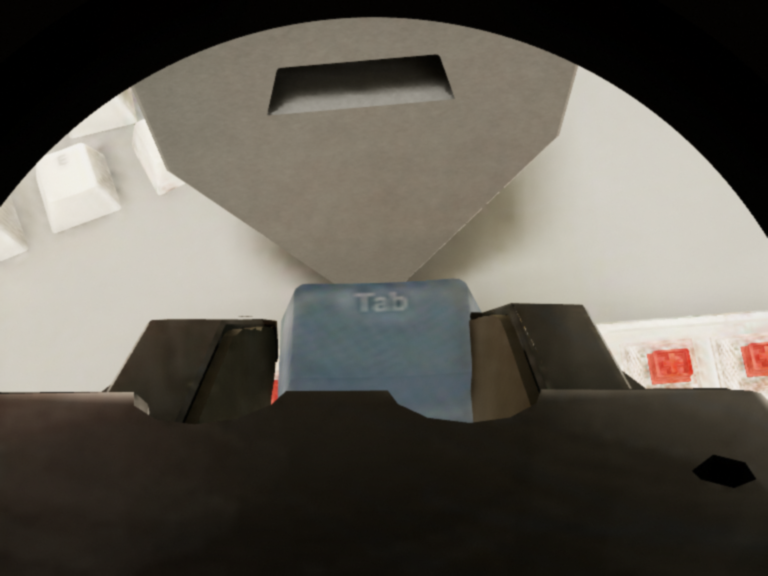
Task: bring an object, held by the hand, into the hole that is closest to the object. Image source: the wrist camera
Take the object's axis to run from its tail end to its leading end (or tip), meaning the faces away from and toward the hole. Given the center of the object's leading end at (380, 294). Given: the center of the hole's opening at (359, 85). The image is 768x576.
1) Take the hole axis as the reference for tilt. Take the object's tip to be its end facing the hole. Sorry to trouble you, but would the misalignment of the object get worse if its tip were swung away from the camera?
Yes

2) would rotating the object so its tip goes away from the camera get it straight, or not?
no

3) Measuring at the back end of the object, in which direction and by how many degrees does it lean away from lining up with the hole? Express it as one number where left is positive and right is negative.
+3°

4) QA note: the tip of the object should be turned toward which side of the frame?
Left

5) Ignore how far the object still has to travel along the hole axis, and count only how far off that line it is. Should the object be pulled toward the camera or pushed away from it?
pushed

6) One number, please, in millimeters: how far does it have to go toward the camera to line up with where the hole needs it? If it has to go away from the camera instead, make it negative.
-2.2 mm

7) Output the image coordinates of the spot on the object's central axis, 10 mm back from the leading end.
(383, 358)

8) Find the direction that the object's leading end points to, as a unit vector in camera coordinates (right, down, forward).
[-0.03, -0.82, 0.57]

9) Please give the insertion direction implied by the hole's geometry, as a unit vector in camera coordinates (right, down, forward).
[-0.10, -0.90, 0.42]

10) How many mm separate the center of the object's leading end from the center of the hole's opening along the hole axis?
36.5 mm

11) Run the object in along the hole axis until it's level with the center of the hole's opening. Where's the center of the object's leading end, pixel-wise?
(358, 76)
